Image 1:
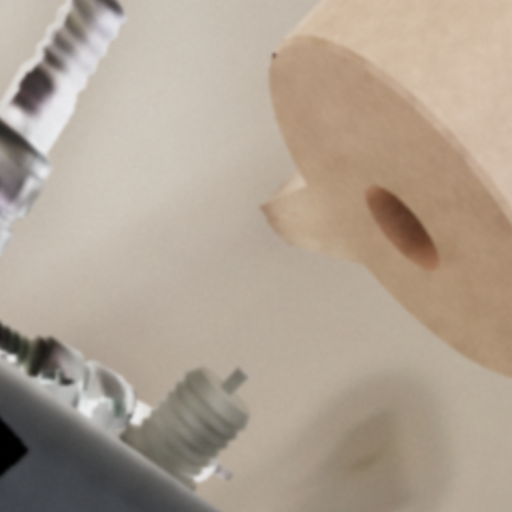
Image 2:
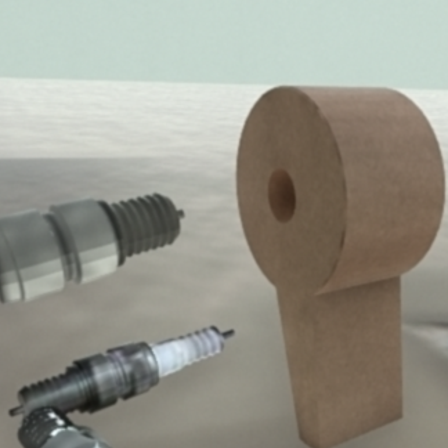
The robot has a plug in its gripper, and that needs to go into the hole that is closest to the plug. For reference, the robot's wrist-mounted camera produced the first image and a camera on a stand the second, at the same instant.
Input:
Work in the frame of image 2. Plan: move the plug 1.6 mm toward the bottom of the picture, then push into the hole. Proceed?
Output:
Not yet. That move goes the wrong way. Tilt the plug's back end 8° toward the top of the picture and 6° further from the camera, pivoting on its leading end. Move the plug 1.6 mm toward the top of the picture. Then guide it straight in.
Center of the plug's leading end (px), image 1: x=244, y=370
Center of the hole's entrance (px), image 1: x=401, y=229
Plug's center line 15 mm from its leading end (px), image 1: x=179, y=438
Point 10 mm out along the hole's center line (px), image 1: x=345, y=280
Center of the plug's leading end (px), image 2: x=184, y=213
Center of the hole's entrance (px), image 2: x=281, y=196
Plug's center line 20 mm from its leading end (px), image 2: x=108, y=233
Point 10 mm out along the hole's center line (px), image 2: x=249, y=199
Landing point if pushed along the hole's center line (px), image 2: x=282, y=201
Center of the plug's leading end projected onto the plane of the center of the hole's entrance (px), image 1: x=398, y=230
